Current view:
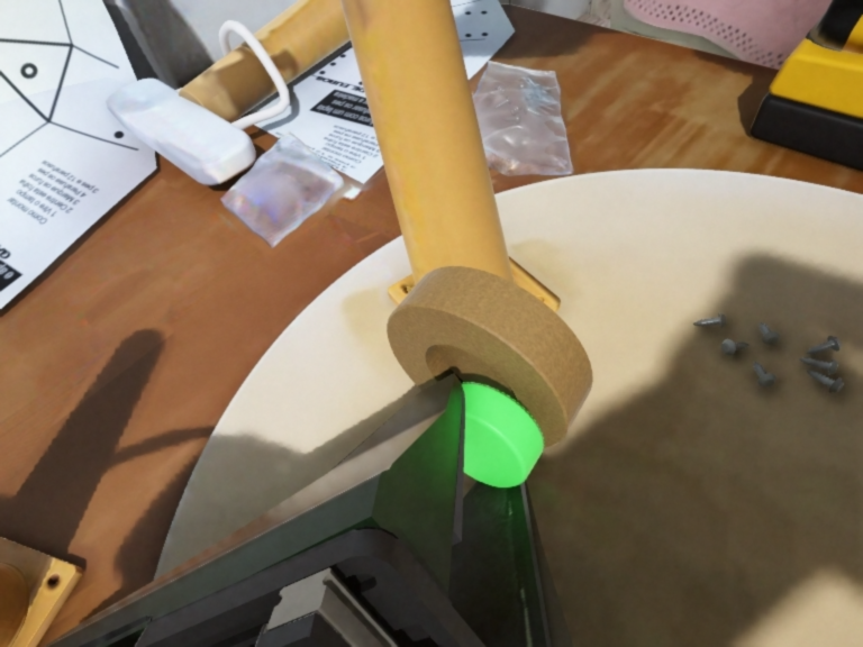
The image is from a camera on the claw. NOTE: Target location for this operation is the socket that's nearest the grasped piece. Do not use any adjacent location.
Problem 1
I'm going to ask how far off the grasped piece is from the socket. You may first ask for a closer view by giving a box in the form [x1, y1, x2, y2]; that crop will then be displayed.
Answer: [430, 310, 710, 590]
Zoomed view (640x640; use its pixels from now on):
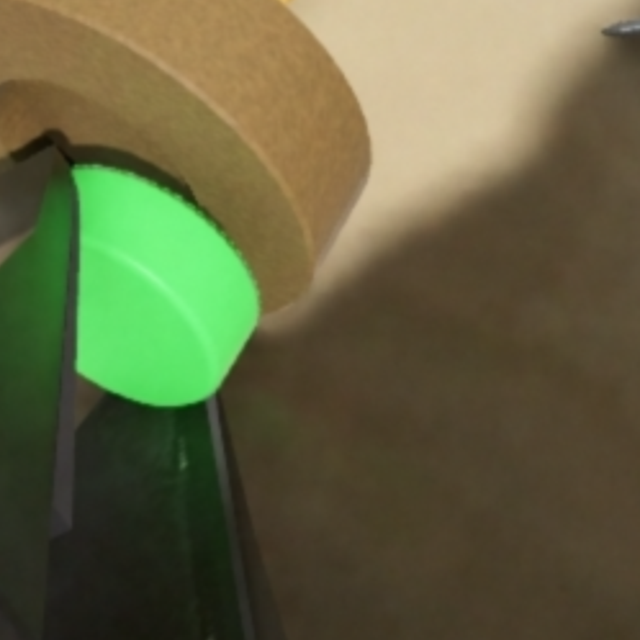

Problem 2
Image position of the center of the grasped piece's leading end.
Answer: (145, 258)

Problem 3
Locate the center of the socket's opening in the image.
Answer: (90, 165)

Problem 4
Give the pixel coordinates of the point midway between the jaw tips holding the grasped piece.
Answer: (54, 300)

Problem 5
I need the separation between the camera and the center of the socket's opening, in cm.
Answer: 17.4 cm

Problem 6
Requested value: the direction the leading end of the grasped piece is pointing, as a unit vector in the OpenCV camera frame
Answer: [0.55, -0.61, 0.58]

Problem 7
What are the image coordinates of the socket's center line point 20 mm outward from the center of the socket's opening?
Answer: (11, 277)

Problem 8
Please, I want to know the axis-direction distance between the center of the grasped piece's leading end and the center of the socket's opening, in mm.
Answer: 8.2 mm

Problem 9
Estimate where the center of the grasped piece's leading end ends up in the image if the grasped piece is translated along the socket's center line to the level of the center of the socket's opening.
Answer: (175, 211)

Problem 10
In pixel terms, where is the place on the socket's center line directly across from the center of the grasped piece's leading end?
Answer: (59, 209)

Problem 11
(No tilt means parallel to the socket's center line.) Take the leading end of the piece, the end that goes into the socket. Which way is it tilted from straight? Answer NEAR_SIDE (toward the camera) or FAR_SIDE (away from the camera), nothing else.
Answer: FAR_SIDE

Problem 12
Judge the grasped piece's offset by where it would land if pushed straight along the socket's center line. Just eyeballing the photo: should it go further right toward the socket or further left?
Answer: It should go further left.

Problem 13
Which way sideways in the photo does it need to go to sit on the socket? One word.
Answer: left

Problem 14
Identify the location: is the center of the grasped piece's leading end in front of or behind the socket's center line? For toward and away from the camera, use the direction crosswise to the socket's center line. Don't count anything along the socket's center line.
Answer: In front
